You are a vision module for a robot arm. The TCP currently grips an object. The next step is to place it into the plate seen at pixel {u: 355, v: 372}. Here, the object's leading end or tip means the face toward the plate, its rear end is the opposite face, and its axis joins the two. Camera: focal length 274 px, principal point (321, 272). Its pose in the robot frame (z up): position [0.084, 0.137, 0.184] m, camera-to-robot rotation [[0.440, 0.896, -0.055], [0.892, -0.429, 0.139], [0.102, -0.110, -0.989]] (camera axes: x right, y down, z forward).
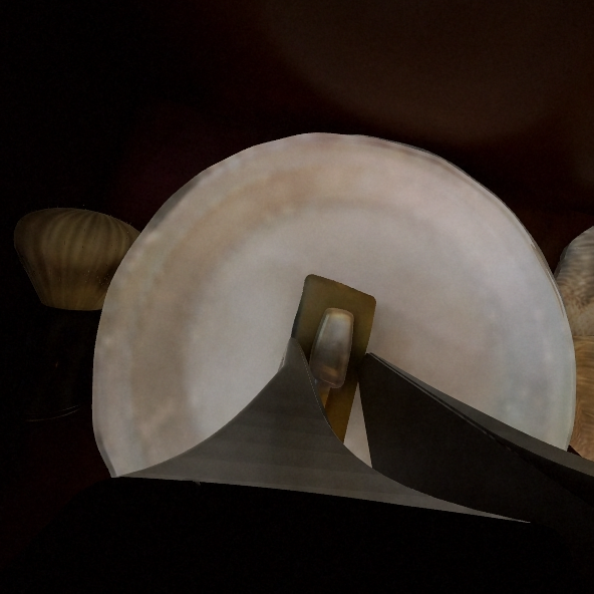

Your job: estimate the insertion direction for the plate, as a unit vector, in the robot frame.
[0.00, 0.00, -1.00]
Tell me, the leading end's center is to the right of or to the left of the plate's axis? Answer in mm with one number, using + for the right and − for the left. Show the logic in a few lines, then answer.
Leading end at (323, 364), plate at (355, 372)
Gap along the axis ≈ 26.0 mm
Pushed straight in, it lands at (318, 353)
Its miss has a component of 36.9 px to the left
Scale that way ≈ 1.89 px/mm
Offset = 36.9 / 1.89 = 19.5 mm
=> -19.5
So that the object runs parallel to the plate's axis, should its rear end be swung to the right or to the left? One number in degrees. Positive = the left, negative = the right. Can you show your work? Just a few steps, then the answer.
Leading end at (323, 364)
10 mm back along its center line: (328, 374)
If it were straight, that would be at (326, 370)
The difference has a component of 2.1 px to the right
At about 2.53 px/mm, that's 2.1 / 2.53 = 0.8 mm
Its rear end leans asin(0.8 / 10) = 5° that way, so its leading end points to the left
=> 5
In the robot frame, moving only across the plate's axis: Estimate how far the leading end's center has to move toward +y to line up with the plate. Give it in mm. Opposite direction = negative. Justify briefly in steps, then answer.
Move to the right ≈ 19.5 mm, along [0.44, 0.90, 0.00]
Move toward the bottom of the picture ≈ 9.8 mm, along [0.90, -0.44, 0.00]
y: 19.5 × 0.9 + 9.8 × -0.44 = 13.2 mm
=> 13.2
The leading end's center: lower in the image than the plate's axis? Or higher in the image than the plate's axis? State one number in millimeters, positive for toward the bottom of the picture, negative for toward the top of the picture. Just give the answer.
-9.8
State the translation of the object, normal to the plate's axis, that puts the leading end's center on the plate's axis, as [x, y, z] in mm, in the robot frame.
[17.5, 13.1, 0.0]
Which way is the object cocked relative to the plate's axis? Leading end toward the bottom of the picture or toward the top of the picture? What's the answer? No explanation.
up
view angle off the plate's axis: 18 degrees
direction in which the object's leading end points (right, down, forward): [-0.18, -0.06, 0.98]
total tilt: 11 degrees
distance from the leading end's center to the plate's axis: 21.9 mm
